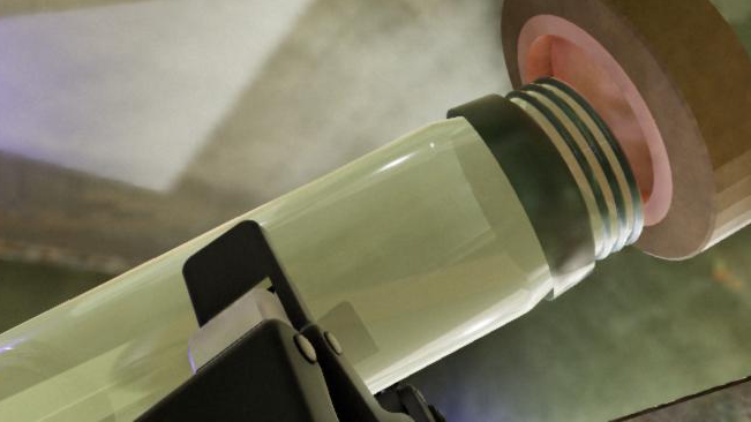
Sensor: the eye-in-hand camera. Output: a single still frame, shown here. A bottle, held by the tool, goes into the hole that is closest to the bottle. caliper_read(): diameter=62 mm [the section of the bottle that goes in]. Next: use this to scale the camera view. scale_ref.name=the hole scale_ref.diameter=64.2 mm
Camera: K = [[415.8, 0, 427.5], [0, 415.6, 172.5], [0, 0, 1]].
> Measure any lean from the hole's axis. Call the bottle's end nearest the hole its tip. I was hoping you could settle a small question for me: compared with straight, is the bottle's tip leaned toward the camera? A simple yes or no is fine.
No
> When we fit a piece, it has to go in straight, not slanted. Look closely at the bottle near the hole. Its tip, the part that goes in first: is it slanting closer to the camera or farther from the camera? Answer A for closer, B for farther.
B
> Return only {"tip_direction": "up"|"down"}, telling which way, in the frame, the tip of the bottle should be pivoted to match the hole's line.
{"tip_direction": "up"}
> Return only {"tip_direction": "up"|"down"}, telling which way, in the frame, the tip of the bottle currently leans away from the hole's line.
{"tip_direction": "down"}
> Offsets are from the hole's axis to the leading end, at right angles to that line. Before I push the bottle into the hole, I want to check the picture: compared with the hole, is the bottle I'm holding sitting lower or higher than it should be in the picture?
lower
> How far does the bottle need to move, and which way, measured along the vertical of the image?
10.0 mm toward the top
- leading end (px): (578, 160)
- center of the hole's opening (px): (581, 124)
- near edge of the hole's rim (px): (624, 95)
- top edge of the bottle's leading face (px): (534, 81)
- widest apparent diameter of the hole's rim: 198 px
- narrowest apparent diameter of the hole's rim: 84 px
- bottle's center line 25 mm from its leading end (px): (513, 193)
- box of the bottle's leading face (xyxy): [529, 75, 646, 243]
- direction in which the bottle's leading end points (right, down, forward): [0.89, -0.45, 0.07]
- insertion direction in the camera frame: [0.87, -0.49, 0.04]
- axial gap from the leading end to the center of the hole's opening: 6.0 mm
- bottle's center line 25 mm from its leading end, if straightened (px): (515, 197)
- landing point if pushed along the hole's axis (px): (593, 151)
